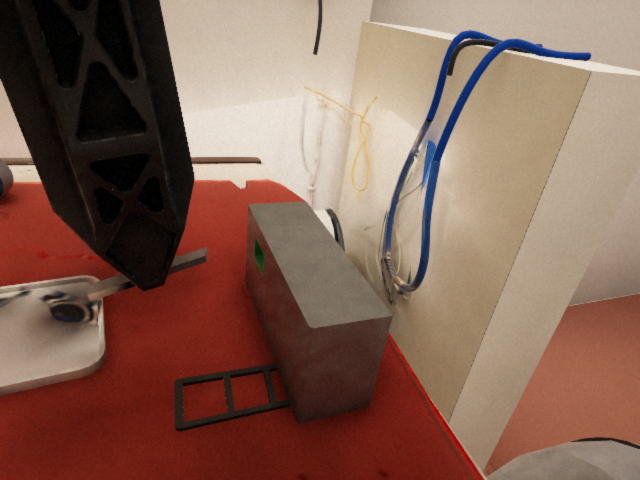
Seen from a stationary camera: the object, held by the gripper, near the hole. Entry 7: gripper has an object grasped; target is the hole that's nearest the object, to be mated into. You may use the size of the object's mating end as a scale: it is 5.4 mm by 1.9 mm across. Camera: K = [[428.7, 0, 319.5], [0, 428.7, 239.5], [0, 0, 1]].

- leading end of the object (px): x=209, y=253
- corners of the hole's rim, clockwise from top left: x=255, y=237, x=263, y=255, x=262, y=274, x=254, y=255
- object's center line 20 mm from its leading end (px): x=134, y=277
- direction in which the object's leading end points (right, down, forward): [0.88, -0.31, 0.37]
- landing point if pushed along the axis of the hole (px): x=255, y=249
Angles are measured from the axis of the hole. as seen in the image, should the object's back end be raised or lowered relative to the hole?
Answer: it should be raised.
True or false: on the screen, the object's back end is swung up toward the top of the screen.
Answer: False
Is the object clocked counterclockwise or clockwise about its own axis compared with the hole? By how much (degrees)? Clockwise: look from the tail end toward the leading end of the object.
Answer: 9 degrees counterclockwise
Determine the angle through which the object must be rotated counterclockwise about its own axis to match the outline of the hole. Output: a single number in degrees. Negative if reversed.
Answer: -9
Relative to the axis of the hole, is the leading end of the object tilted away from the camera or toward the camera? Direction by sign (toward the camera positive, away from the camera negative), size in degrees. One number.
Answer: -1
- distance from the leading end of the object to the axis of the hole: 4 mm
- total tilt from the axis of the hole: 14 degrees
